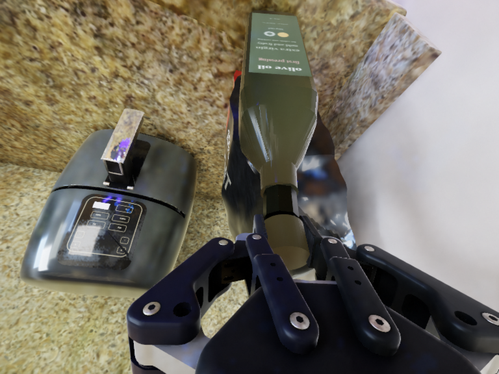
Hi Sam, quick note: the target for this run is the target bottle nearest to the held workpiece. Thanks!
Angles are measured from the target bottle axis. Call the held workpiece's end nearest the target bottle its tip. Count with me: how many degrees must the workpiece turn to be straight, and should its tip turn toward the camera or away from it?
13 degrees, toward the camera.

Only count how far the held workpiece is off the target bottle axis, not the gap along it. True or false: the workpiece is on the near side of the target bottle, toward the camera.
False

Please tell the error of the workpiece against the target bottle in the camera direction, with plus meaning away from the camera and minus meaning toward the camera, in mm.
+4.0 mm

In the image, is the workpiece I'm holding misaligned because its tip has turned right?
No

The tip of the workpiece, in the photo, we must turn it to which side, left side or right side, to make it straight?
right

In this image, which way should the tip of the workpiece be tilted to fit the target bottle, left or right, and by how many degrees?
Right, 3 degrees
